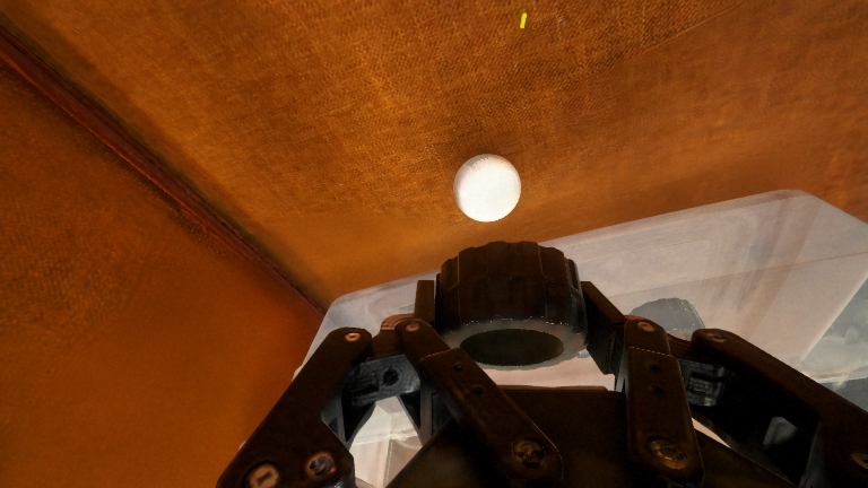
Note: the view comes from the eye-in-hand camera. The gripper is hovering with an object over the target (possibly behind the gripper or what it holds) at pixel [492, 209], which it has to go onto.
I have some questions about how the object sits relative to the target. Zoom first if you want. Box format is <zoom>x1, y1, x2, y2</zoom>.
<zoom>370, 90, 620, 340</zoom>
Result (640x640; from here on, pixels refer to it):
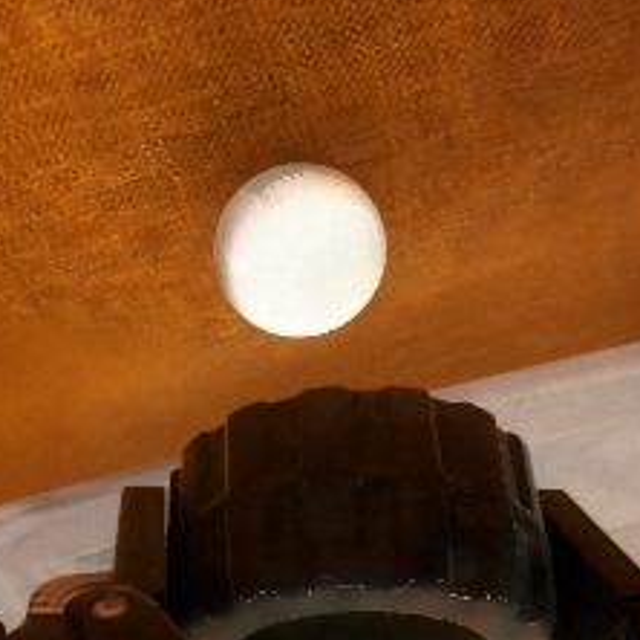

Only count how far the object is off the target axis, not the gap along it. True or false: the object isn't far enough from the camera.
False

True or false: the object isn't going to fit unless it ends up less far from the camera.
True

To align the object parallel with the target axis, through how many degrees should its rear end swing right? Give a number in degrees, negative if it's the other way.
8

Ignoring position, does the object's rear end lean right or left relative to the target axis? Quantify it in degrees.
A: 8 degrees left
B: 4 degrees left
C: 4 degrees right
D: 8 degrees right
A

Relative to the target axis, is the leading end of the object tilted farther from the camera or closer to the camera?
Closer
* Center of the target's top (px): [313, 306]
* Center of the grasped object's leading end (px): [345, 486]
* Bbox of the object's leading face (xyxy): [169, 380, 531, 565]
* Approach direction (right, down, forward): [-0.07, -0.72, 0.69]
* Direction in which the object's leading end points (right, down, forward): [0.05, -0.81, 0.59]
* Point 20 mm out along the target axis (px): [332, 376]
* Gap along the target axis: 42.6 mm
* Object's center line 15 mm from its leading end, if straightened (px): [363, 559]
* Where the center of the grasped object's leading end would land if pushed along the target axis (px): [303, 321]
